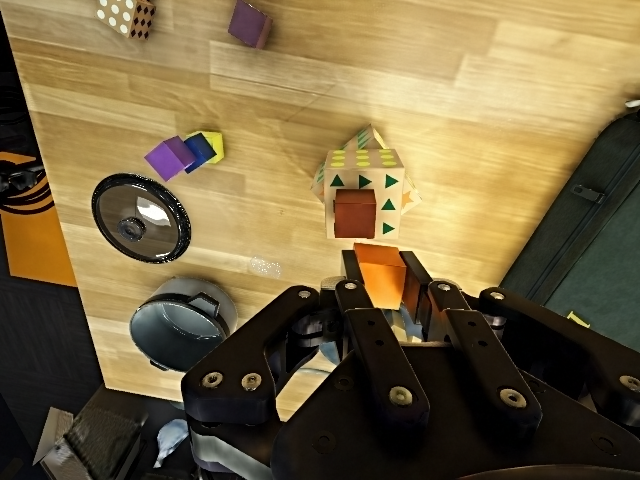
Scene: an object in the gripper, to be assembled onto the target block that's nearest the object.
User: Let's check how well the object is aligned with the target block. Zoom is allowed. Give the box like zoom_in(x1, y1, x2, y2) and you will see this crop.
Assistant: zoom_in(290, 150, 460, 320)
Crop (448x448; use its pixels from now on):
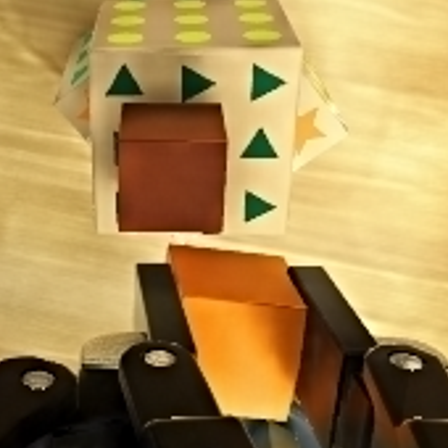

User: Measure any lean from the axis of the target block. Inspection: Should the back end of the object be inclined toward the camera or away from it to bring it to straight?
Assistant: The back end should be inclined 7° away from the camera.

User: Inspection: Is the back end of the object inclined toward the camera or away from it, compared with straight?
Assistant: The back end is inclined 7° toward the camera.

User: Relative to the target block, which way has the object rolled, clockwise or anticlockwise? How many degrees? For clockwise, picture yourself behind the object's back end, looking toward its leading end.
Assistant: Clockwise, 9°

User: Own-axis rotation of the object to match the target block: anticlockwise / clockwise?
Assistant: Anticlockwise

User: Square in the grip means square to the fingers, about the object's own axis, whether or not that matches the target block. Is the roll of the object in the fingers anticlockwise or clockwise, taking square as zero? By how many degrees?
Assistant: Clockwise, 6°

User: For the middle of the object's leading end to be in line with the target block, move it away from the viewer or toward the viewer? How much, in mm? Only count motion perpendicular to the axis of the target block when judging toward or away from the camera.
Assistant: Toward, 16 mm

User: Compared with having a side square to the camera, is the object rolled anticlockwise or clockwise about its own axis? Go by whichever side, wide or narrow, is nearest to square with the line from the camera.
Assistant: Clockwise

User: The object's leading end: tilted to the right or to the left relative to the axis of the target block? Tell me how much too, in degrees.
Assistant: Left, 6°

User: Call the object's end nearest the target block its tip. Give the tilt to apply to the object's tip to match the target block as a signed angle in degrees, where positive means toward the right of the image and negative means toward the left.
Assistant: +6°

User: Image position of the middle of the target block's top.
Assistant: [171, 188]

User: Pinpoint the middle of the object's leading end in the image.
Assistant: [215, 301]

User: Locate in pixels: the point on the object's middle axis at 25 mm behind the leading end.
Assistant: [236, 359]

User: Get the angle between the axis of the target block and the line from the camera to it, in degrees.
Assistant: 26°

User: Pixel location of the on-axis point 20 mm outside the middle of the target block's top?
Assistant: [171, 228]

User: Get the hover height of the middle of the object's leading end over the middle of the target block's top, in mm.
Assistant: 25 mm

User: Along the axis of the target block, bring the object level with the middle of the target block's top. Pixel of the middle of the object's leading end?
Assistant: [209, 245]

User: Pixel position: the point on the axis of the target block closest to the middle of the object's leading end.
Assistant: [172, 239]

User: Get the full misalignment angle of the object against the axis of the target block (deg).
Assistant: 9°
